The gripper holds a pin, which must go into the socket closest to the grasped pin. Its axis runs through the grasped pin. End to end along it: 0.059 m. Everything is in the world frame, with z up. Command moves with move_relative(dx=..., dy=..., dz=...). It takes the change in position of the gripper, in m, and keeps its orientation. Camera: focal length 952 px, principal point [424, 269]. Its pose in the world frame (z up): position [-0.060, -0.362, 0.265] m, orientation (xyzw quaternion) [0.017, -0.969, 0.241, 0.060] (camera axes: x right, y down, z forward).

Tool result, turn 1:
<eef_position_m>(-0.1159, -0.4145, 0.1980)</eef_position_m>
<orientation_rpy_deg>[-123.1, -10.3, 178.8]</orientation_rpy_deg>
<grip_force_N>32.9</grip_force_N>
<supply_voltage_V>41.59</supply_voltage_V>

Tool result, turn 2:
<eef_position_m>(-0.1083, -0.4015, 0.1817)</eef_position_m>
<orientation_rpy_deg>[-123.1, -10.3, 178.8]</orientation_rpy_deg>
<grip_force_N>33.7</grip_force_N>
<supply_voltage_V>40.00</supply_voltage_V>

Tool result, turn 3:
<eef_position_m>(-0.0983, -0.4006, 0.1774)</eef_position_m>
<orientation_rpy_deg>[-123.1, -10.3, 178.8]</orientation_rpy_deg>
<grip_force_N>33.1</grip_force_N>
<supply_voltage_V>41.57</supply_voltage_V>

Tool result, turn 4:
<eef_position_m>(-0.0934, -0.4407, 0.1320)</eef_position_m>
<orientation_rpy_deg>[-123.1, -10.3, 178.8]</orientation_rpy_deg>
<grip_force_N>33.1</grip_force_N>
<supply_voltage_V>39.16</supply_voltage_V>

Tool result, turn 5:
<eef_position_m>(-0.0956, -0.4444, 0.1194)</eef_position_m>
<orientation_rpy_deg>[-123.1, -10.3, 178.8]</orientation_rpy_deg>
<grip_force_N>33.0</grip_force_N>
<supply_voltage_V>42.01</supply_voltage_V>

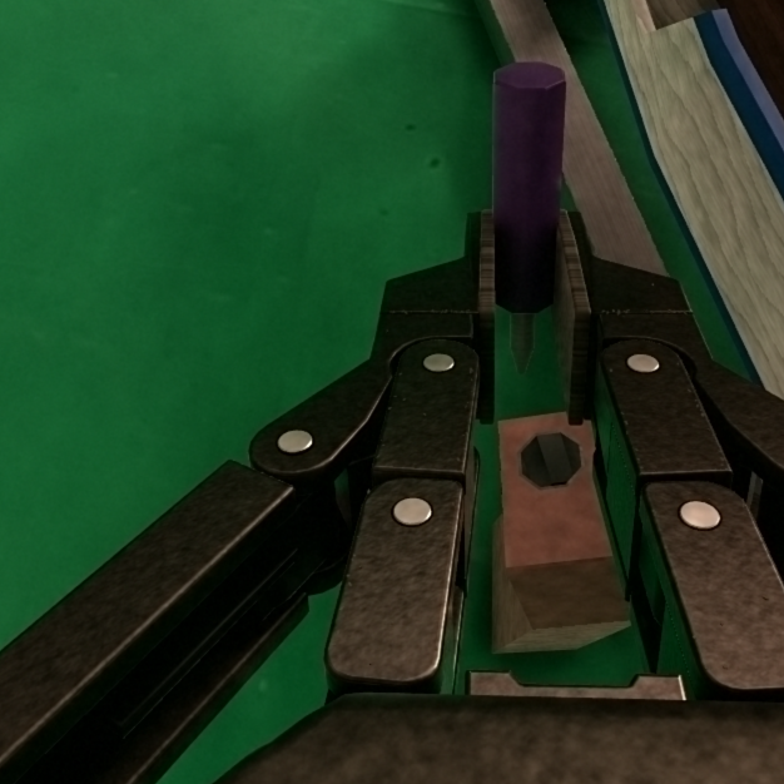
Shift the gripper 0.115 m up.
move_relative(dx=0.0000, dy=0.0000, dz=0.1150)
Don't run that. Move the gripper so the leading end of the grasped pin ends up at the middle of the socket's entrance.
move_relative(dx=-0.0120, dy=0.0081, dz=-0.0279)
